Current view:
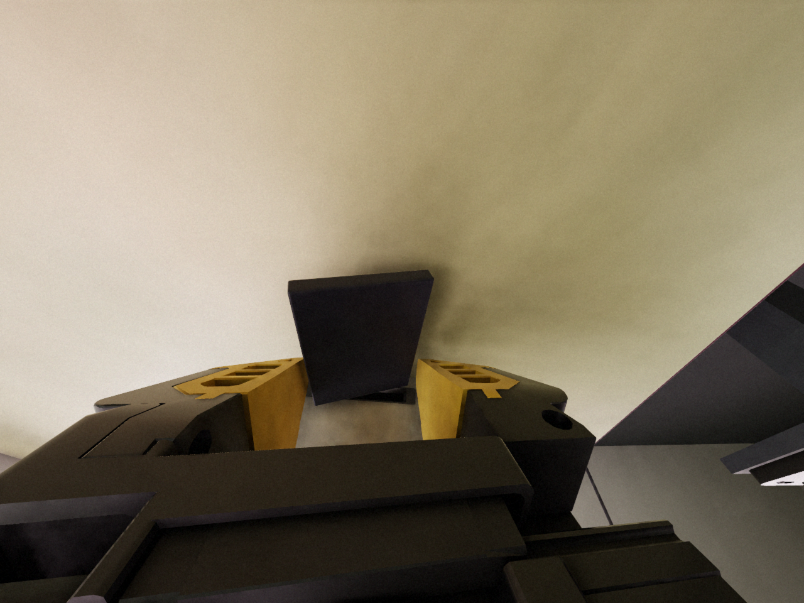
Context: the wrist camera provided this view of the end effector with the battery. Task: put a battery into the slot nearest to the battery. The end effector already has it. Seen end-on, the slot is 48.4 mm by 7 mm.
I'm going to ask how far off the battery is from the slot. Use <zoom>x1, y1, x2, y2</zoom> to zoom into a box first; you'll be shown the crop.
<zoom>250, 240, 460, 450</zoom>
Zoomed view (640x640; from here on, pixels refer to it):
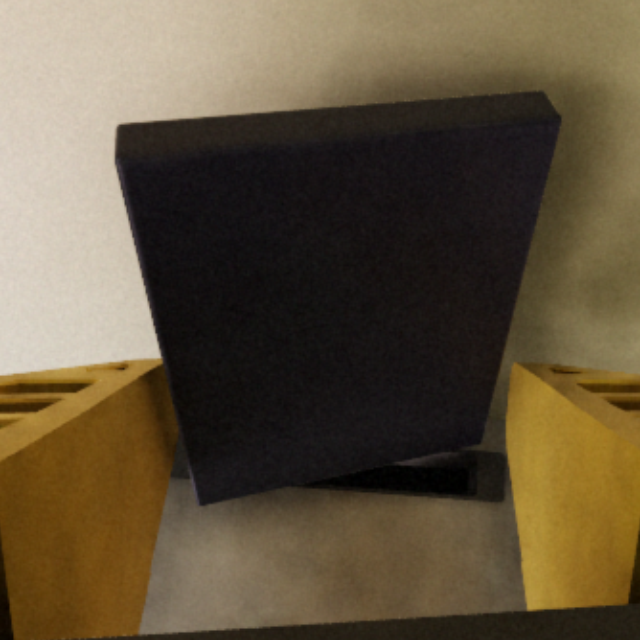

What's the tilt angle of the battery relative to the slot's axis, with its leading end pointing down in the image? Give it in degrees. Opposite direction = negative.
16

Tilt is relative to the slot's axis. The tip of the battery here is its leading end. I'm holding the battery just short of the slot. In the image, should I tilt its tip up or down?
Up

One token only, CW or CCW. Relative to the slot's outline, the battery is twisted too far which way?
CCW

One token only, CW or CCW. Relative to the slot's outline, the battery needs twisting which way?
CW

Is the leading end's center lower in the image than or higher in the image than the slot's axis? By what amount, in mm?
0.3 mm higher
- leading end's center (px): (344, 458)
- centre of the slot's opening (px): (338, 464)
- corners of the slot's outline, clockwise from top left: (199, 432), (478, 454), (476, 496), (189, 474)
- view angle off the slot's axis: 13°
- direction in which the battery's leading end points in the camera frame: [-0.12, 0.75, 0.66]

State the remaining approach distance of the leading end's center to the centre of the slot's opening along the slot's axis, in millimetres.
Unclear when looking along the axis: roughly 0 to 6 mm. A side view would settle it.
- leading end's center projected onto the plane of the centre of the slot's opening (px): (344, 462)
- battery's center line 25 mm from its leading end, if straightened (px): (344, 415)
